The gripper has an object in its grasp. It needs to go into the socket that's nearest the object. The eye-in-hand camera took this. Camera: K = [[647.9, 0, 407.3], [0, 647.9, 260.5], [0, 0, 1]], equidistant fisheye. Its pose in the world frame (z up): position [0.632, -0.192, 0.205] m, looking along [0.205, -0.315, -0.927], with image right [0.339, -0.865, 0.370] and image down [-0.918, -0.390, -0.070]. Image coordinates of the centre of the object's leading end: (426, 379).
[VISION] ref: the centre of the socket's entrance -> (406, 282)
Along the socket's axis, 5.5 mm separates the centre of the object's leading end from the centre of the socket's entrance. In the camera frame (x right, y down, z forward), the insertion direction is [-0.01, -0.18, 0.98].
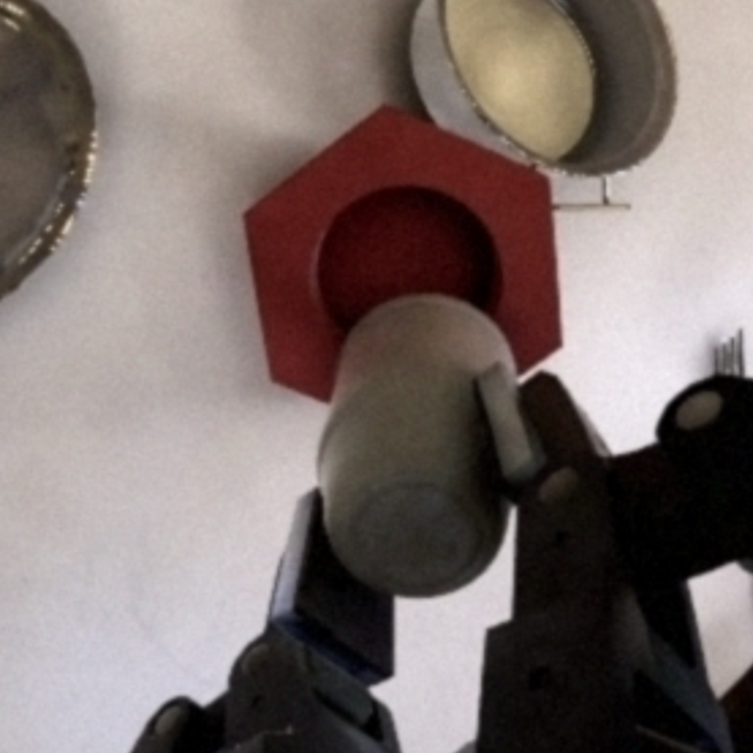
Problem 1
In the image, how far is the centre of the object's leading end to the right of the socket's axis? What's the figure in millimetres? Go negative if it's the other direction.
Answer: +2.7
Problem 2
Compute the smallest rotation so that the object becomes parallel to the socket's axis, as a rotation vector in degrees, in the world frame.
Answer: [3, 1, 1]
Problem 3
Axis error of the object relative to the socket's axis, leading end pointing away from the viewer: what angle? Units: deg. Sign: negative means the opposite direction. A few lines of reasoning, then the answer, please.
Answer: If it were straight, the object would be seen about 21° from end-on
It's seen about 20° from end-on
Its tail end leans 21 - 20 = 1° toward the viewer, so its leading end points away from the viewer
Final answer: +1
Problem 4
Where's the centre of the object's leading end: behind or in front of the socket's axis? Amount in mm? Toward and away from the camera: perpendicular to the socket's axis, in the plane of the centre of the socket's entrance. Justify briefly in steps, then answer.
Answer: Leading end at (426, 379), socket at (406, 282)
Gap along the axis ≈ 5.5 mm
Pushed straight in, it lands at (425, 371)
Its miss has a component of 90.4 px away from the viewer
Scale that way ≈ 3.75 px/mm
Offset = 90.4 / 3.75 = 24.1 mm
Final answer: 24.1 mm behind
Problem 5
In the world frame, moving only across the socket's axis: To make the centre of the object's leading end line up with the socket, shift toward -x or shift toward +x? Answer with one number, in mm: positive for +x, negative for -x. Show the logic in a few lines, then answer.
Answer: Move to the right ≈ -2.7 mm, along [0.42, -0.82, 0.38]
Move away from the viewer ≈ -24.1 mm, along [-0.83, -0.52, -0.20]
x: -2.7 × 0.42 + -24.1 × -0.83 = 18.9 mm
Final answer: +18.9
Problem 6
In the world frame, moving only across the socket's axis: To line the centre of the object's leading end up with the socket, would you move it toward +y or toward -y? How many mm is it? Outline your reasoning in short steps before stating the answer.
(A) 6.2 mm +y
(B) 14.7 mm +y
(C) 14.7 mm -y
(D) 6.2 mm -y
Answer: Move to the right ≈ -2.7 mm, along [0.42, -0.82, 0.38]
Move away from the viewer ≈ -24.1 mm, along [-0.83, -0.52, -0.20]
y: -2.7 × -0.82 + -24.1 × -0.52 = 14.7 mm
Final answer: B
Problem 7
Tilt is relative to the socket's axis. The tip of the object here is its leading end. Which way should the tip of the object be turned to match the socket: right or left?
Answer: Left
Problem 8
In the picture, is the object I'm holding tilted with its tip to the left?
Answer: No
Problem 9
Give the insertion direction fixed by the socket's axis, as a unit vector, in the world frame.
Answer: [0.36, -0.23, -0.90]
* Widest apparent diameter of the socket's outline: 193 px
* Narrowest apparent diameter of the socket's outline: 187 px
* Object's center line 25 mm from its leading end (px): (423, 418)
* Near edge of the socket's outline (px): (397, 186)
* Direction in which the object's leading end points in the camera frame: [0.05, -0.16, 0.99]
